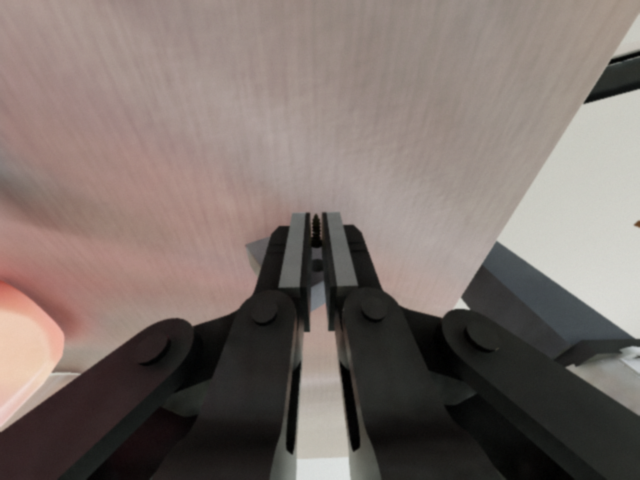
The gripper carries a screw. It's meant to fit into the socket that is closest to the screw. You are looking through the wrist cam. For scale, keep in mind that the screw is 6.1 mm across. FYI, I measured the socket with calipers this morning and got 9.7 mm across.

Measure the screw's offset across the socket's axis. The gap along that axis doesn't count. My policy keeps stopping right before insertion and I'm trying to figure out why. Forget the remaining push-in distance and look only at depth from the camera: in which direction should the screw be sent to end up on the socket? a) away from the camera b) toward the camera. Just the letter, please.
a
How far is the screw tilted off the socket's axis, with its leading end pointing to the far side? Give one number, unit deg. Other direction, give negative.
-3
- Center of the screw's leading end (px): [316, 245]
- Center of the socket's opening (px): [317, 265]
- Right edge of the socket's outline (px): [327, 265]
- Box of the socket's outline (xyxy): [307, 258, 327, 272]
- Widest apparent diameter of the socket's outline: 20 px
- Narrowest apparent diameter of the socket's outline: 13 px
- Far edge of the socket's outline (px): [317, 258]
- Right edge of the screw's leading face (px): [323, 245]
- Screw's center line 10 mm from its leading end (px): [316, 224]
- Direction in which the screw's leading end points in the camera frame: [0.01, 0.86, 0.51]
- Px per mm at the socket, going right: 2.0
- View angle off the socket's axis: 49°
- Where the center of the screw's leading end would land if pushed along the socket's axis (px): [316, 272]
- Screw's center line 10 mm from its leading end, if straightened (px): [316, 225]
